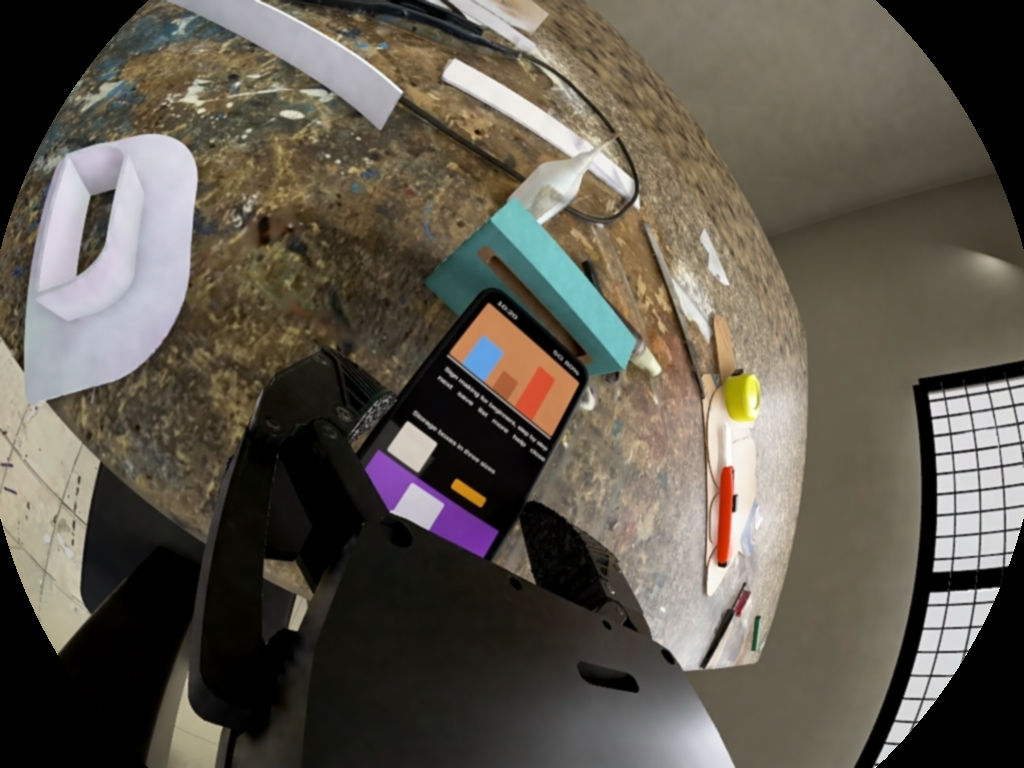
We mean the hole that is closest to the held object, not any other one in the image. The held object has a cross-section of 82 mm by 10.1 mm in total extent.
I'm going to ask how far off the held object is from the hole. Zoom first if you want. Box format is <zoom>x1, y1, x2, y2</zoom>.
<zoom>330, 100, 770, 540</zoom>
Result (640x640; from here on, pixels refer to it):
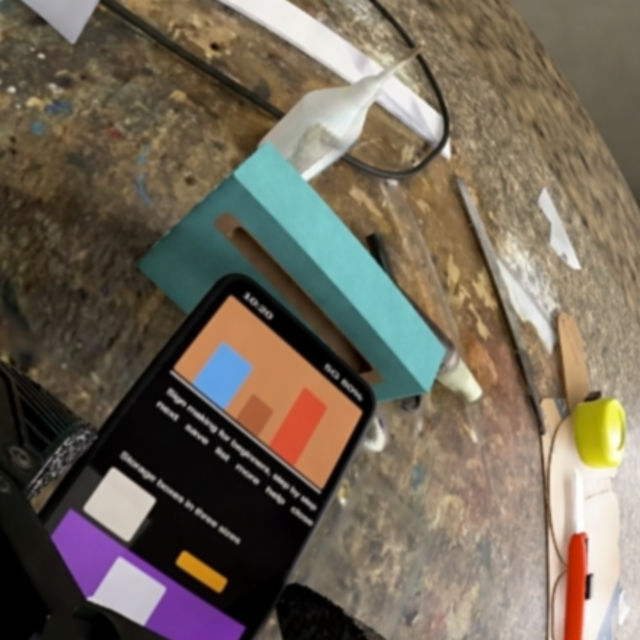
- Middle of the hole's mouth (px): [303, 304]
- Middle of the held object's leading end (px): [308, 334]
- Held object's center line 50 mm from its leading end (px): [245, 433]
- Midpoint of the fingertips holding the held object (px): [197, 490]
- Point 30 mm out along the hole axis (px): [268, 357]
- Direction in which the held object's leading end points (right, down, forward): [0.48, -0.76, 0.44]
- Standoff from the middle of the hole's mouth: 10.4 mm
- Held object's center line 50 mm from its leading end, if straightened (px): [245, 434]
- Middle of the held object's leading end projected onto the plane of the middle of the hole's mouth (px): [319, 317]
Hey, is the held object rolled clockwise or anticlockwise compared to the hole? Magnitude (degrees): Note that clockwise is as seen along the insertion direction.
Anticlockwise, 8°
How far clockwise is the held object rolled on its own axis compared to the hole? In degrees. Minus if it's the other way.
-8
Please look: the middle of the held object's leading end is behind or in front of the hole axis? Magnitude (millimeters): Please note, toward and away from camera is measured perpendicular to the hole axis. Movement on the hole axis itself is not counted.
Behind, 1.6 mm
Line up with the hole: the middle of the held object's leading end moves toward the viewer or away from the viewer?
Toward
